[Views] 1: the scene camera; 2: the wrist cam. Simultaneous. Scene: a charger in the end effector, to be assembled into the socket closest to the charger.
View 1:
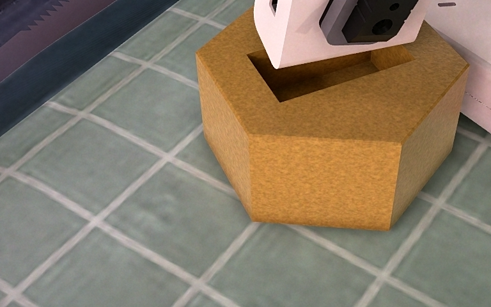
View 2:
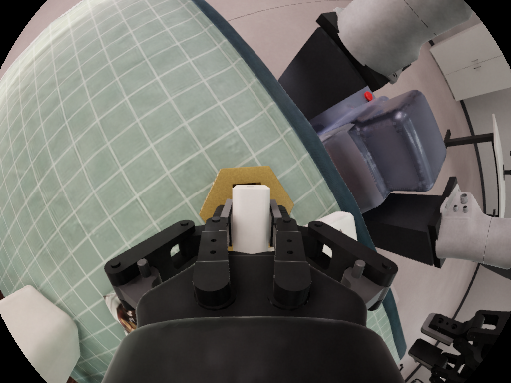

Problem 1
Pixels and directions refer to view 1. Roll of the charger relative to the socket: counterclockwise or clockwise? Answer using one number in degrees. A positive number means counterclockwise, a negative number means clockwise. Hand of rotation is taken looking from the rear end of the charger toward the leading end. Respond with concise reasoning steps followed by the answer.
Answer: Across its leading end, its midline runs from (264, 47) to (396, 22)
Matched to the socket, that would run from (266, 51) to (394, 18)
So it's rolled about 4° clockwise
Answer: -4

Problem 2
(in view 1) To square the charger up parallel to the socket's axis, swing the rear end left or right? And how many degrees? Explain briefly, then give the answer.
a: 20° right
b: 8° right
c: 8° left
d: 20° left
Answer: Leading end at (331, 34)
10 mm back along its center line: (337, 13)
If it were straight, that would be at (333, 9)
The difference has a component of 4.4 px right
At about 3.04 px/mm, that's 4.4 / 3.04 = 1.4 mm
Its rear end leans asin(1.4 / 10) = 8° that way, so its leading end points left
Answer: c

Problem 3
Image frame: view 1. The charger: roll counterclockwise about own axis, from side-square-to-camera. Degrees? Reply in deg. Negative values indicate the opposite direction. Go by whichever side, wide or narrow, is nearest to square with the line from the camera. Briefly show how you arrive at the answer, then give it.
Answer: Across its leading end, its midline runs from (264, 47) to (396, 22)
Square to the camera, that would run from (262, 16) to (402, 52)
So it's rolled about 33° counterclockwise
Answer: 33

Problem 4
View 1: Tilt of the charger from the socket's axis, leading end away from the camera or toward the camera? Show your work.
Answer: Leading end at (331, 34)
10 mm back along its center line: (337, 13)
If it were straight, that would be at (333, 9)
The difference has a component of 2.9 px toward the camera
At about 1.77 px/mm, that's 2.9 / 1.77 = 1.6 mm
Its rear end leans asin(1.6 / 10) = 9° that way, so its leading end points away from the camera
Answer: away
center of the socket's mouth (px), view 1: (330, 57)
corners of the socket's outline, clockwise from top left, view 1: (246, 54), (374, 16), (416, 59), (279, 102)
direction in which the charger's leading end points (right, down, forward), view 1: [-0.09, 0.56, 0.82]
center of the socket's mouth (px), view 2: (248, 210)
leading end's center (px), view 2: (251, 211)
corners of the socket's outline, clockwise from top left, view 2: (232, 184), (261, 181), (264, 234), (236, 237)
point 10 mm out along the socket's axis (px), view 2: (251, 211)
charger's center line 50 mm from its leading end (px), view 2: (250, 226)
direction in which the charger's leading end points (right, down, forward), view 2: [-0.02, -0.09, 1.00]
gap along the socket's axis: 9.6 mm
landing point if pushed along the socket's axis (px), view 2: (248, 210)
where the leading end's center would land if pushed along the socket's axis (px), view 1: (330, 56)
